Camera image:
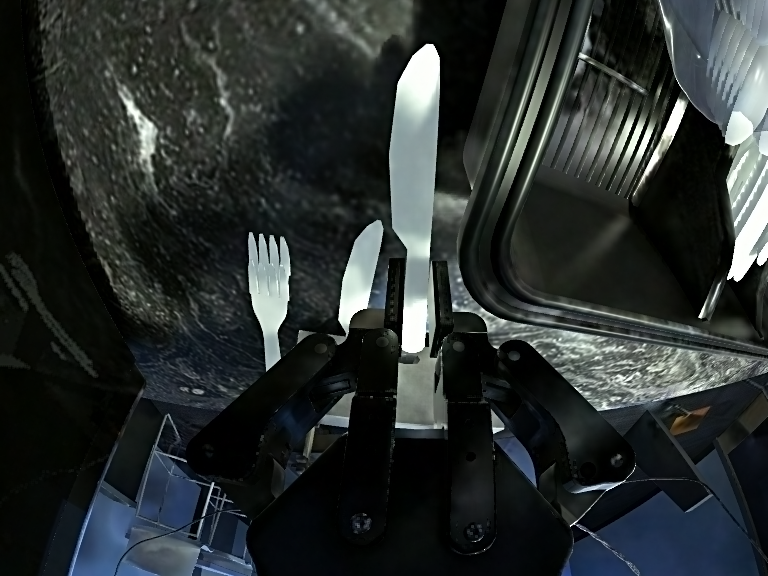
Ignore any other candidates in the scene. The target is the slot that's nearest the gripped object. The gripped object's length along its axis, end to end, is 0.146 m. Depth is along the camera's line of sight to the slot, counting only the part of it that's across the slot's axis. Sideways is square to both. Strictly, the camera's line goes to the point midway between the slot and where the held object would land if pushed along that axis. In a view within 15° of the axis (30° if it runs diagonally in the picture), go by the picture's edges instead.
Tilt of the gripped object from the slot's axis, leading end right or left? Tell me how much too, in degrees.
16° right

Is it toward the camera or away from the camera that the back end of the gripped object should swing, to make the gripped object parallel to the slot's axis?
toward

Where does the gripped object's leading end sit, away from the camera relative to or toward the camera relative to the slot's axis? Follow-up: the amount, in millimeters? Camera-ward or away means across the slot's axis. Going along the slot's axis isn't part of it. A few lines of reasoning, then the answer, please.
Leading end at (412, 351), slot at (405, 359)
Gap along the axis ≈ 10.7 mm
Pushed straight in, it lands at (408, 359)
Its miss has a component of 1.6 px away from the camera
Scale that way ≈ 1.61 px/mm
Offset = 1.6 / 1.61 = 1.0 mm
So: 1.0 mm away

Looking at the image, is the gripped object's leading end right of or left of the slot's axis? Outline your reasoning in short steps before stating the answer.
Leading end at (412, 351), slot at (405, 359)
Gap along the axis ≈ 10.7 mm
Pushed straight in, it lands at (408, 359)
Its miss has a component of 2.6 px right
Scale that way ≈ 1.76 px/mm
Offset = 2.6 / 1.76 = 1.5 mm
So: right

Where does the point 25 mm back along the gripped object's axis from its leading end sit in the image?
(413, 321)

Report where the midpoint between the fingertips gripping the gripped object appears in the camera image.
(416, 273)

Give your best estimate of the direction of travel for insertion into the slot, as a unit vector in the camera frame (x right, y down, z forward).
[-0.14, 0.54, 0.83]

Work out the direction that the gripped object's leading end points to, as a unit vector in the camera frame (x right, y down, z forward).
[0.04, 0.73, 0.68]

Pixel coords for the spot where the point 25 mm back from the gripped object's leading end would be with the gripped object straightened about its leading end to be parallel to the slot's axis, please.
(423, 332)
